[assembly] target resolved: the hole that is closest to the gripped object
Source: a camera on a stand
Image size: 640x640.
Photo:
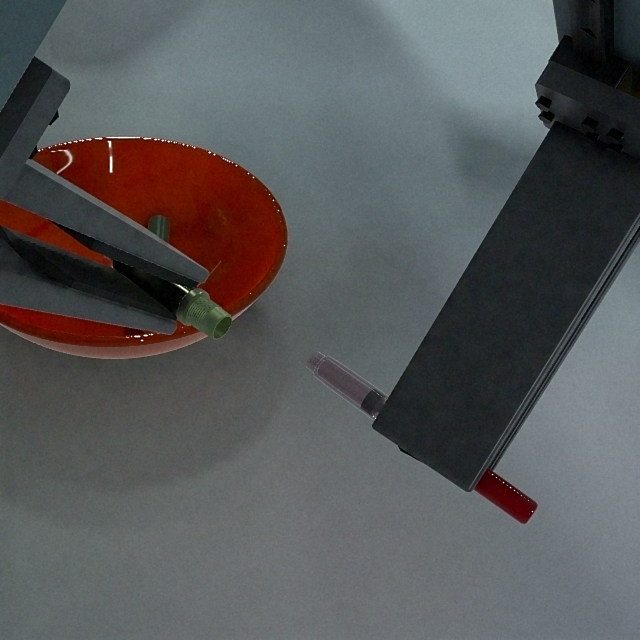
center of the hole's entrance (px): x=222, y=327
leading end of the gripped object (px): x=312, y=359
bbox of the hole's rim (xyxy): [213, 316, 231, 338]
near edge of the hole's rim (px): x=217, y=324
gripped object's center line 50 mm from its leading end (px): x=461, y=465
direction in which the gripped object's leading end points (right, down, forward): [-0.77, -0.52, 0.37]
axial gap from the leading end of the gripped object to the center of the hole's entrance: 25.3 mm
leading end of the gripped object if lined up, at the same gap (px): x=290, y=375
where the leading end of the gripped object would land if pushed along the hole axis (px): x=245, y=313

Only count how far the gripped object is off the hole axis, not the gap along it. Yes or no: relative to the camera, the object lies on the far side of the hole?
Yes

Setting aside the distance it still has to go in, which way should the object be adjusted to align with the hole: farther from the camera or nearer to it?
Nearer

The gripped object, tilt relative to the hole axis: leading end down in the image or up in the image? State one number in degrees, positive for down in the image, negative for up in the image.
-1

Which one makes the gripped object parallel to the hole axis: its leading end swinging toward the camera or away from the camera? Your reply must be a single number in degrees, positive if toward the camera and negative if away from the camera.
-1
